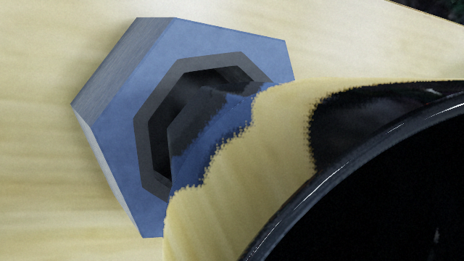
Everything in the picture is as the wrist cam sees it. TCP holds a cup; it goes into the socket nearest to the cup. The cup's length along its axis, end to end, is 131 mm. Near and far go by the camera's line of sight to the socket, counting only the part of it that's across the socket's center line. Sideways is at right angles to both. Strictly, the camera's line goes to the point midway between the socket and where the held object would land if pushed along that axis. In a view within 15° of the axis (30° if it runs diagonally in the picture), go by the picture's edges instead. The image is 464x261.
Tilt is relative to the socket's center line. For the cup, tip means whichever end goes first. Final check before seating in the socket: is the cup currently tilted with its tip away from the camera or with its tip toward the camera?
It is tilted with its tip 13° away from the camera.
